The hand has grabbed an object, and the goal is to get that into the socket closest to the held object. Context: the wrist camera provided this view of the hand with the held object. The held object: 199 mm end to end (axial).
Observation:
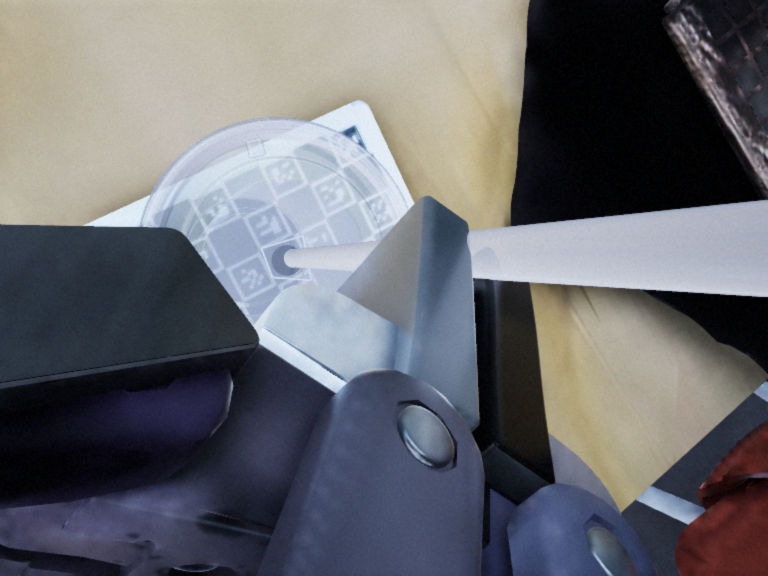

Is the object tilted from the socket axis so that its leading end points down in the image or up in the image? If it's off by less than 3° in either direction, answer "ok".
ok
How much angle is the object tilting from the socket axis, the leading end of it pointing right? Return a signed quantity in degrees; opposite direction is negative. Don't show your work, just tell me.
0
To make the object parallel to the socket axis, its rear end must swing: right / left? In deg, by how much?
0°
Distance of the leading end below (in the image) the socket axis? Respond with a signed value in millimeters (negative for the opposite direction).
-1
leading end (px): [293, 258]
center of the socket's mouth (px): [291, 259]
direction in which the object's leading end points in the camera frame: [-0.28, -0.04, 0.96]
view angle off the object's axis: 9°
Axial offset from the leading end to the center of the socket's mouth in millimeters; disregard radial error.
Hard to tell when looking along the axis: roughly 14 to 39 mm. A look from the side would settle it.
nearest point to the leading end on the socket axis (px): [301, 259]
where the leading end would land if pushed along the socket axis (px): [283, 258]
